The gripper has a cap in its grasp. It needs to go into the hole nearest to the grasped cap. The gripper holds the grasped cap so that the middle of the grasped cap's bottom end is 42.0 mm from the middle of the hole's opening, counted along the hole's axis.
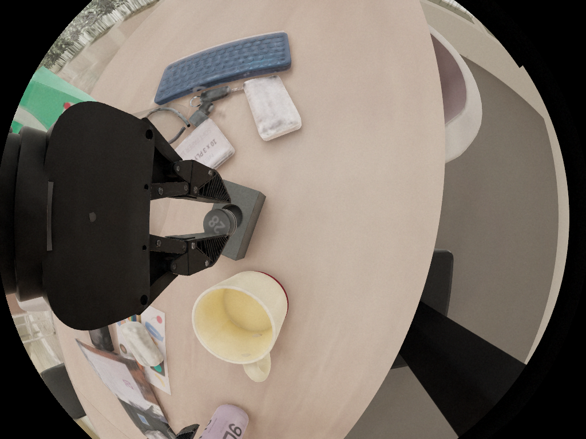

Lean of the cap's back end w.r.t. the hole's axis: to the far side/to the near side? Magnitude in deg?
Near side, 2°
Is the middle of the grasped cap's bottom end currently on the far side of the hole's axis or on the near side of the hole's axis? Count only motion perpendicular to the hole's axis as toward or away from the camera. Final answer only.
Near side
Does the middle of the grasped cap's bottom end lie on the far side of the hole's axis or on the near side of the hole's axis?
Near side
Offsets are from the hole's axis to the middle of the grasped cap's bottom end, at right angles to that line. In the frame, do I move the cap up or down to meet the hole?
up
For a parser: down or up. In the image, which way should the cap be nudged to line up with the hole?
up
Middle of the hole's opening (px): (230, 217)
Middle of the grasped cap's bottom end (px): (223, 224)
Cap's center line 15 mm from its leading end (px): (216, 224)
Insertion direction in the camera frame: [0.09, 0.08, 0.99]
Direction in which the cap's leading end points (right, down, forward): [0.07, 0.00, 1.00]
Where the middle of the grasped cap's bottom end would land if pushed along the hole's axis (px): (237, 225)
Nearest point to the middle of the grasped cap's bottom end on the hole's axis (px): (214, 213)
